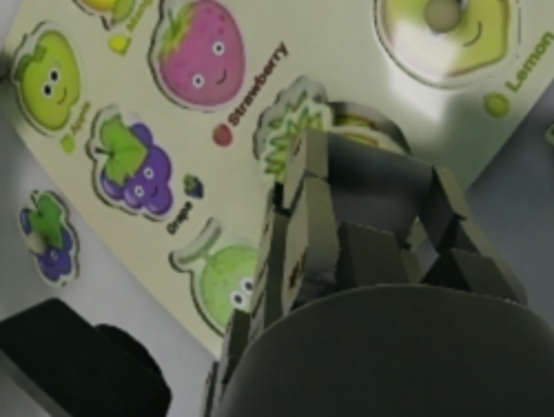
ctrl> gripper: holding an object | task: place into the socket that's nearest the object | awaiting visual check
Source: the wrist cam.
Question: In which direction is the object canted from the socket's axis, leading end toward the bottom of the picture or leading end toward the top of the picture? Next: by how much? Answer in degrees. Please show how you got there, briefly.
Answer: Leading end at (339, 181)
10 mm back along its center line: (327, 187)
If it were straight, that would be at (329, 188)
The difference has a component of 1.0 px toward the top of the picture
At about 2.8 px/mm, that's 1.0 / 2.8 = 0.4 mm
Its back end leans asin(0.4 / 10) = 2° that way, so its leading end points toward the bottom of the picture
Answer: 2° down

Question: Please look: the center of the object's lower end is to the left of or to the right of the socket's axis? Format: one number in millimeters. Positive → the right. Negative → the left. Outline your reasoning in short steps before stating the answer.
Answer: Leading end at (339, 181), socket at (330, 158)
Gap along the axis ≈ 5.4 mm
Pushed straight in, it lands at (344, 178)
Its miss has a component of 14.2 px to the right
Scale that way ≈ 2.59 px/mm
Offset = 14.2 / 2.59 = 5.5 mm
Answer: 5.5

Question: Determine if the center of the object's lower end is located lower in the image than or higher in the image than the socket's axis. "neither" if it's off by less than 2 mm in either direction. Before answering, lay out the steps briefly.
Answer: Leading end at (339, 181), socket at (330, 158)
Gap along the axis ≈ 5.4 mm
Pushed straight in, it lands at (344, 178)
Its miss has a component of 18.7 px toward the bottom of the picture
Scale that way ≈ 2.63 px/mm
Offset = 18.7 / 2.63 = 7.1 mm
Answer: Lower

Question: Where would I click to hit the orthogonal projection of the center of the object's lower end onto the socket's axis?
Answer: (324, 161)
